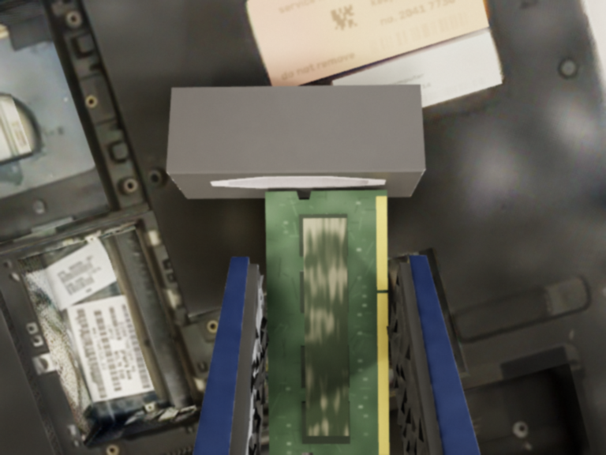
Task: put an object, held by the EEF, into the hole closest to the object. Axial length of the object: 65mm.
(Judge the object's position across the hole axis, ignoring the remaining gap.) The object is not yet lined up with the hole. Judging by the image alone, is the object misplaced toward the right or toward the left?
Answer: Toward the right
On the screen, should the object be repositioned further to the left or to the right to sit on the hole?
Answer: It should be repositioned further to the left.
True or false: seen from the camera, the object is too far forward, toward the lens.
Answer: False
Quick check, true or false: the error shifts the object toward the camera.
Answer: False
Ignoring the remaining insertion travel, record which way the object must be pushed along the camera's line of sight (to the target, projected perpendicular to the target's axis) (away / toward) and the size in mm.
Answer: Toward, 3.2 mm
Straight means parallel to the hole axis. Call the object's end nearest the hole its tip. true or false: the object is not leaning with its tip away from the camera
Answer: true
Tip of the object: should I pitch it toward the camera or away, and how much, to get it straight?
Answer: Away, 16°
